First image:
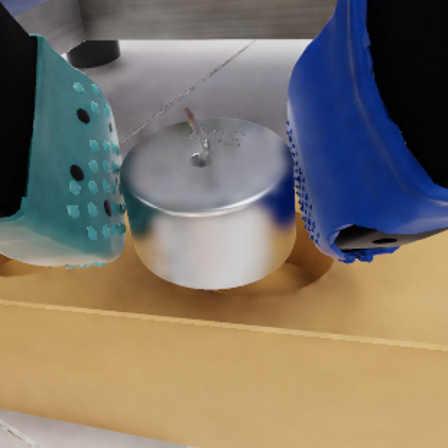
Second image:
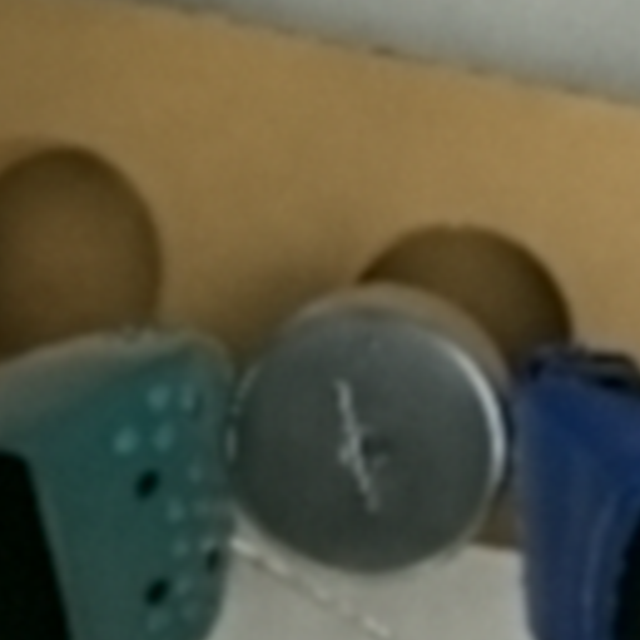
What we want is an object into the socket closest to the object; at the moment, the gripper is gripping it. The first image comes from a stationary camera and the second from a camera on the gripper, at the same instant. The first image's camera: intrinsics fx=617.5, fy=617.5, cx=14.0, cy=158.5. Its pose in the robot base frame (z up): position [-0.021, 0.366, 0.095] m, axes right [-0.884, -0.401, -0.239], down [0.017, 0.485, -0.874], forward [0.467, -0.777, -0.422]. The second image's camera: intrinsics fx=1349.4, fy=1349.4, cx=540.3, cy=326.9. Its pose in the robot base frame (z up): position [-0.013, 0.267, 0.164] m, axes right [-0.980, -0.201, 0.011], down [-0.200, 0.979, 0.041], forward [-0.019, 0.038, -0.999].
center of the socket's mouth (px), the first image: [250, 246]
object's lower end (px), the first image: [211, 235]
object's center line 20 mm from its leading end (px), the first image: [197, 129]
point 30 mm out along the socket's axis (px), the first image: [234, 81]
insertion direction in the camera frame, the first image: [0.24, 0.87, 0.42]
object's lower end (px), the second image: [384, 410]
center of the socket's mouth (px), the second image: [449, 349]
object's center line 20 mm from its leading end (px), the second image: [358, 463]
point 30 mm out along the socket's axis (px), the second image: [428, 371]
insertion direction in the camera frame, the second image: [-0.01, -0.04, 1.00]
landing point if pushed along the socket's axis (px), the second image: [391, 404]
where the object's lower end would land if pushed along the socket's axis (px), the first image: [215, 268]

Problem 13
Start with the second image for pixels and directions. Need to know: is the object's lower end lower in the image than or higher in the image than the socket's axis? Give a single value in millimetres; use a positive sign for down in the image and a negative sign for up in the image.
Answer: +5.5

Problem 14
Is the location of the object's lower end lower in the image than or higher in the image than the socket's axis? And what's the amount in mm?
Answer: lower, 5.5 mm

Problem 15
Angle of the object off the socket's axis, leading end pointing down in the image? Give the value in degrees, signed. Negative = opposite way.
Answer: -6

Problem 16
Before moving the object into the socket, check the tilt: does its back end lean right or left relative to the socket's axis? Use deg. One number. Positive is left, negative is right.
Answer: 0

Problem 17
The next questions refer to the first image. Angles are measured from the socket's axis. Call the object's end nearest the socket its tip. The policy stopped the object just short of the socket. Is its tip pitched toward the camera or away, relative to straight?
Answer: Its tip is pitched away from the camera.

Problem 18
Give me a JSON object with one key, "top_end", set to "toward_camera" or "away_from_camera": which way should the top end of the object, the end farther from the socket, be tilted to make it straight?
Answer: {"top_end": "away_from_camera"}

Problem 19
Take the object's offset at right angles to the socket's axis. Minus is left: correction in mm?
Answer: 5.8 mm
